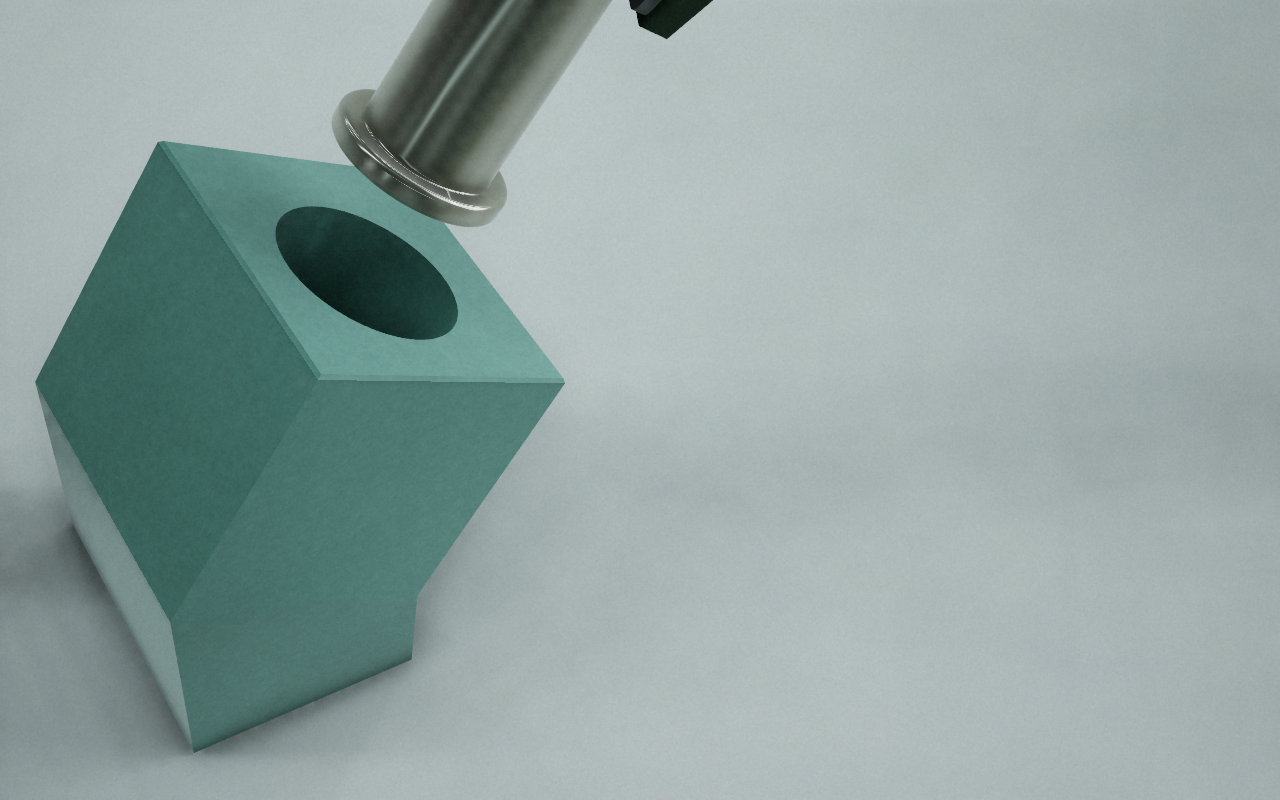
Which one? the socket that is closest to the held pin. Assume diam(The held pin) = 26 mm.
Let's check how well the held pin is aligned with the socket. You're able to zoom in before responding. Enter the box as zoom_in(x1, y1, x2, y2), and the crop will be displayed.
zoom_in(120, 60, 590, 530)
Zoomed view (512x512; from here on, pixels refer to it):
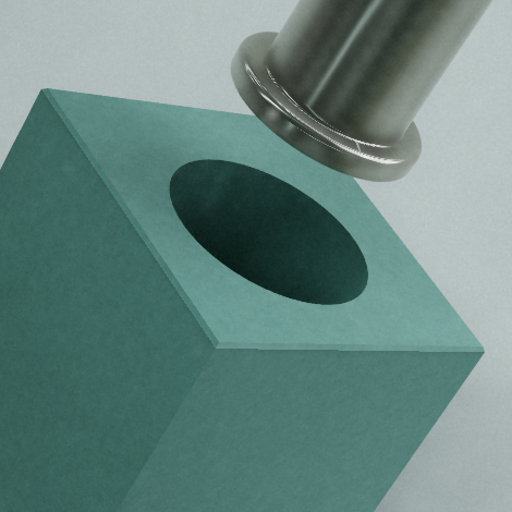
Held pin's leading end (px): x=320, y=116
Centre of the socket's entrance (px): x=271, y=230
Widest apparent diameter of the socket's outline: 223 px
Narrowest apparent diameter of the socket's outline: 103 px
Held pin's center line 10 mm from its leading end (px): x=361, y=53
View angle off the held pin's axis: 67°
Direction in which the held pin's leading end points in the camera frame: [-0.55, 0.72, 0.43]
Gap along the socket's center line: 17 mm
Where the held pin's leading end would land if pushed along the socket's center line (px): x=260, y=217
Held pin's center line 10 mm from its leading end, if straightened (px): x=359, y=53

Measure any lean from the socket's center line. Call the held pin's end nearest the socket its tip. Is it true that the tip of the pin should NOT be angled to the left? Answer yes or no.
yes

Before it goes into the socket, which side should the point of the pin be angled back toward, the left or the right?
It should be angled back toward the right.

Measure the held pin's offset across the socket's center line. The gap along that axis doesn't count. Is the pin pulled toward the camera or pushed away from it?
pushed

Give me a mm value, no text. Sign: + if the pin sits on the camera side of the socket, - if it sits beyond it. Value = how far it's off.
-2
